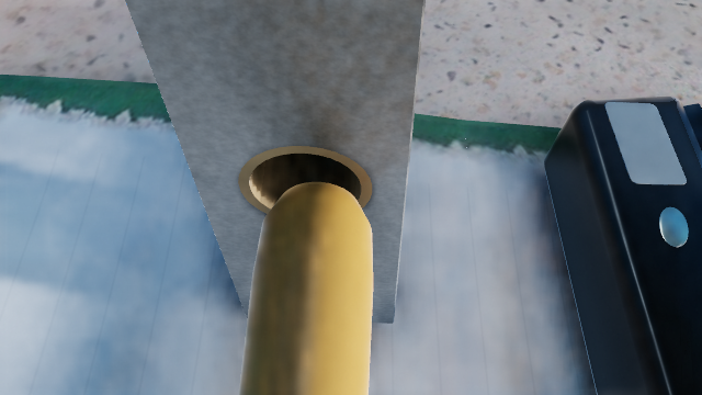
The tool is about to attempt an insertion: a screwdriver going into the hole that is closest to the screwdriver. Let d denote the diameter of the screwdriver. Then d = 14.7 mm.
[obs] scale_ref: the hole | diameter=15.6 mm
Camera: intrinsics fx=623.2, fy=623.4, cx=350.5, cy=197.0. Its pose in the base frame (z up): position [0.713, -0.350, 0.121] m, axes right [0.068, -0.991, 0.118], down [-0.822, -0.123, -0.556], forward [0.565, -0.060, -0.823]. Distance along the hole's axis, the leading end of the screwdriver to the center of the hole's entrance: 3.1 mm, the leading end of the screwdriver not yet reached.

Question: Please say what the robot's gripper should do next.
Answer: Tilt the screwdriver's back end 8 degrees away from the camera, pivoting on its leading end. Move the screwdriver 2.1 mm left and 0.7 mm away from the camera. Then push it straight in.
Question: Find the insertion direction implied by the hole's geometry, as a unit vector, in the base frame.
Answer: [1.00, 0.03, 0.00]
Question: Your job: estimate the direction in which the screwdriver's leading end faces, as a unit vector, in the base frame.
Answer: [0.99, 0.02, -0.14]
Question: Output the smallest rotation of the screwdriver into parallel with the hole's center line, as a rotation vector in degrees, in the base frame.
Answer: [0, -8, 1]
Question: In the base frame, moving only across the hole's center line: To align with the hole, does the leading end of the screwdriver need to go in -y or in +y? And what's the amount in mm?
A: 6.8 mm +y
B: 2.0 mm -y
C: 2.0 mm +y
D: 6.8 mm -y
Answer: C
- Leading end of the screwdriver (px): x=319, y=205
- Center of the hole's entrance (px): x=305, y=188
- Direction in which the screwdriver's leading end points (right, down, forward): [0.03, -0.74, 0.68]
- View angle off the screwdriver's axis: 48 degrees
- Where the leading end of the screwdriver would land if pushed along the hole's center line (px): x=320, y=186
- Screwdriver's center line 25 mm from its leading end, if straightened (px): x=305, y=388
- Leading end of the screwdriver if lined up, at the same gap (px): x=303, y=206
